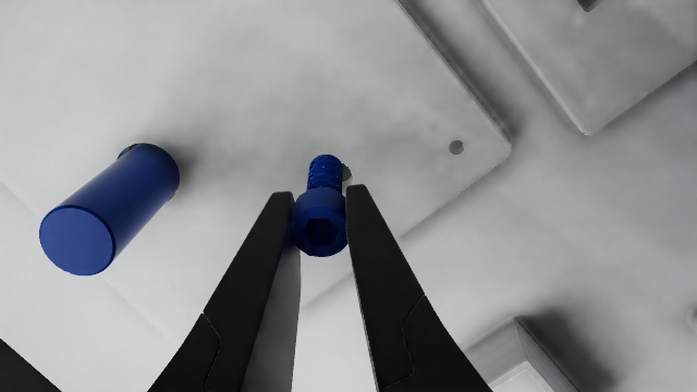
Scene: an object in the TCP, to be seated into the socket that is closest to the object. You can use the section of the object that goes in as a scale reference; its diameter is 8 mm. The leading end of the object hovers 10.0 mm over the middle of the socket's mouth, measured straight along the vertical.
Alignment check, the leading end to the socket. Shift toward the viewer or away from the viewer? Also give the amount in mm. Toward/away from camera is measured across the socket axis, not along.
6 mm away
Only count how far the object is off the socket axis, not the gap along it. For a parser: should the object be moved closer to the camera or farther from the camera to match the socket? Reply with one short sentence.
It should be moved farther from the camera.
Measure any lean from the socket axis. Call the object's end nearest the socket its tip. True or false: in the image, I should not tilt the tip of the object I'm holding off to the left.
True
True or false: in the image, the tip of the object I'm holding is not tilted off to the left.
False
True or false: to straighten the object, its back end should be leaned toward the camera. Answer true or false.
true
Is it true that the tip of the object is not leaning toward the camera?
No
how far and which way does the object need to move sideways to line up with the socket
3 mm right
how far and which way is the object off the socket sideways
3 mm left
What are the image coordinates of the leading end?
(326, 167)
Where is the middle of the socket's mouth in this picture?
(335, 178)
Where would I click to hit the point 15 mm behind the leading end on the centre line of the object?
(323, 199)
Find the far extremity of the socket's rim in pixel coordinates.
(330, 193)
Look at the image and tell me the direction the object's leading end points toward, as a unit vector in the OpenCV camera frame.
[0.01, -0.50, 0.86]
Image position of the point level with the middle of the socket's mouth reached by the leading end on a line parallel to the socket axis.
(330, 155)
